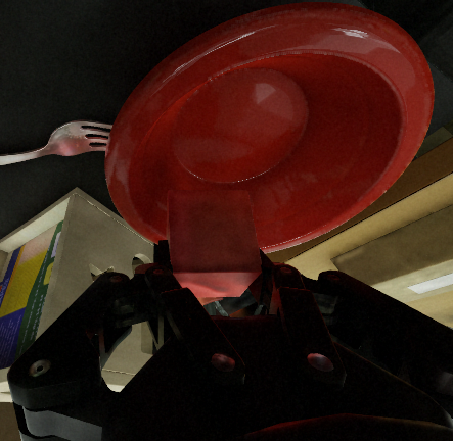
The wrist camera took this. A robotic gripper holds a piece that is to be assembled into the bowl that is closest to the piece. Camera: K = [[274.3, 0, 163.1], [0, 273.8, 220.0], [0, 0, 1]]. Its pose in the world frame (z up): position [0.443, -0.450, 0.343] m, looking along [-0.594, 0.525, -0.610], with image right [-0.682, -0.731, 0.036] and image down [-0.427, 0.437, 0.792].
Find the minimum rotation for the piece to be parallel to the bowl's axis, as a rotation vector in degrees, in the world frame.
[5, 5, 0]

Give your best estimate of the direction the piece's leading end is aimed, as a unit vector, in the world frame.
[0.08, -0.09, -0.99]

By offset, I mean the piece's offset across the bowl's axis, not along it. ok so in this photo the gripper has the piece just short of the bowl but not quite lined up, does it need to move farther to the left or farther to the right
farther to the right

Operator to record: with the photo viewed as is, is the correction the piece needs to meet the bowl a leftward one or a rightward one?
Rightward

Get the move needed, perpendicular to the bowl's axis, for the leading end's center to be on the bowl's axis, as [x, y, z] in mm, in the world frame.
[-8.8, -32.9, 0.0]

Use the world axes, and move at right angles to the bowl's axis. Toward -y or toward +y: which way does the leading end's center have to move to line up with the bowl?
-y

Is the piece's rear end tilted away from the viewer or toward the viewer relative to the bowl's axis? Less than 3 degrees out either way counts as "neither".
Away

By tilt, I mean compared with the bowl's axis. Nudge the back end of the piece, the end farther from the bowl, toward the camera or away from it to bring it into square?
Toward the camera

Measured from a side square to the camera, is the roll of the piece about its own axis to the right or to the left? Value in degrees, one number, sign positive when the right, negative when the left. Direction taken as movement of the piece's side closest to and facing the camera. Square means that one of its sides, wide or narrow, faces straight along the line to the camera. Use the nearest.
10.9

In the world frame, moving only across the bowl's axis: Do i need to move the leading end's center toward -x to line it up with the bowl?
Yes

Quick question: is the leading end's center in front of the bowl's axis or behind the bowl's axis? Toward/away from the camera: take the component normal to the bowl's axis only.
Behind

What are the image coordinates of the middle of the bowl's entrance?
(254, 187)

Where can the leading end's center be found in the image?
(202, 212)

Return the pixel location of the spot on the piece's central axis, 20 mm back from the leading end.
(205, 240)

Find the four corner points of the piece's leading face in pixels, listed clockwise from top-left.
(167, 189), (248, 188), (229, 229), (165, 230)

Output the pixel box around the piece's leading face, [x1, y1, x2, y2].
[165, 188, 248, 230]

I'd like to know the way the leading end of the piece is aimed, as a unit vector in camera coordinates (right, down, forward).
[-0.02, -0.86, 0.51]

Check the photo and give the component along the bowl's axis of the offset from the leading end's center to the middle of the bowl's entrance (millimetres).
5

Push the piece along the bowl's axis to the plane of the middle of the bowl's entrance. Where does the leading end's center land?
(201, 206)
